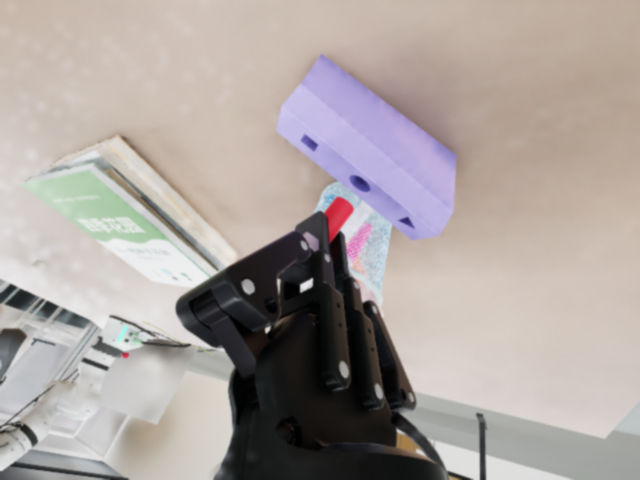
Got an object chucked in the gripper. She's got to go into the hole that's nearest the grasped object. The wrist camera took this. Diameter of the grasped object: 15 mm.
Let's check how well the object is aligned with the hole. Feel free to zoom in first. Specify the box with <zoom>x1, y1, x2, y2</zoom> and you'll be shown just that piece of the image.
<zoom>310, 160, 410, 260</zoom>
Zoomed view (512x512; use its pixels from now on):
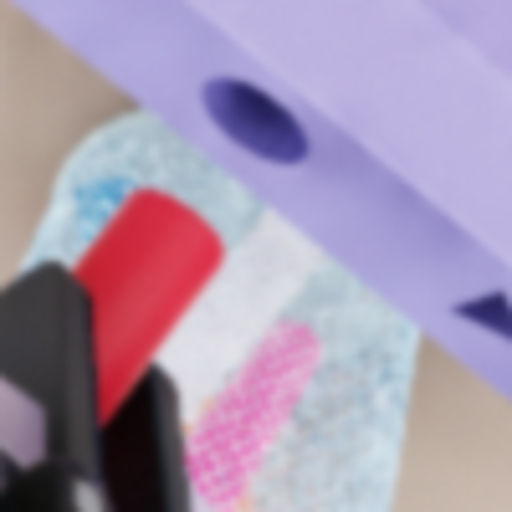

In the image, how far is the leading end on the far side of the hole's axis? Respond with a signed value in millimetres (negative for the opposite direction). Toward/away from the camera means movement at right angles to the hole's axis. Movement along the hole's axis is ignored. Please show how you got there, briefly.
Leading end at [181, 221], hole at [254, 121]
Gap along the axis ≈ 18.1 mm
Pushed straight in, it lands at [255, 115]
Its miss has a component of 5.8 px towards the camera
Scale that way ≈ 3.53 px/mm
Offset = 5.8 / 3.53 = 1.6 mm
=> -1.6

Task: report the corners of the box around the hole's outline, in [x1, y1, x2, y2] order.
[201, 77, 309, 163]

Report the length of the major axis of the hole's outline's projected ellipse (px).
124 px

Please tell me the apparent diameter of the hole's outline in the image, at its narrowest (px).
57 px

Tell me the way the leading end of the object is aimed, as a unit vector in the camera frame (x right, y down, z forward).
[0.59, -0.79, 0.19]

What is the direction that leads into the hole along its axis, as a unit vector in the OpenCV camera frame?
[0.56, -0.79, 0.24]

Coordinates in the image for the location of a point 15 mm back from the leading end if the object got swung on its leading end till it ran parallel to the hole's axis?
[117, 312]
